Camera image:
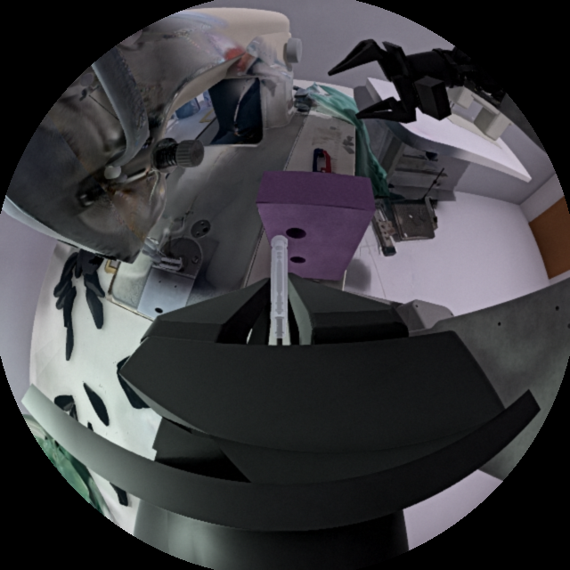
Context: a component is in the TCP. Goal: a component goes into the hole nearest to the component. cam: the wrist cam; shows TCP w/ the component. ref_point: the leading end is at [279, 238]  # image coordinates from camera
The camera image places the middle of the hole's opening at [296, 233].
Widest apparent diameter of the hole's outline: 21 px
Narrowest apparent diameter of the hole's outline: 11 px
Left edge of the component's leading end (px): [271, 238]
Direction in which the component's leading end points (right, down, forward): [-0.01, -0.95, 0.30]
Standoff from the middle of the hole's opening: 2 mm
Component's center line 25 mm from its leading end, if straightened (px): [274, 276]
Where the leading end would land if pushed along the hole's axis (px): [279, 235]
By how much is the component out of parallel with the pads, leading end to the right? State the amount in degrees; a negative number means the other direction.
0
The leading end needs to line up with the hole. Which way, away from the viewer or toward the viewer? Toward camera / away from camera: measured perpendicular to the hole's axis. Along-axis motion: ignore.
Toward
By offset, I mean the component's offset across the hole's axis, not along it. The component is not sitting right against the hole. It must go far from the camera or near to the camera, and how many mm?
Near to the camera, by 5 mm.
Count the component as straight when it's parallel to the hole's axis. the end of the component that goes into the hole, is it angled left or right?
left
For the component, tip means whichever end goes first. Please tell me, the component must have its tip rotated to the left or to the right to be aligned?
To the right.
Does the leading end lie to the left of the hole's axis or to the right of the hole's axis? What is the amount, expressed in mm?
10 mm left
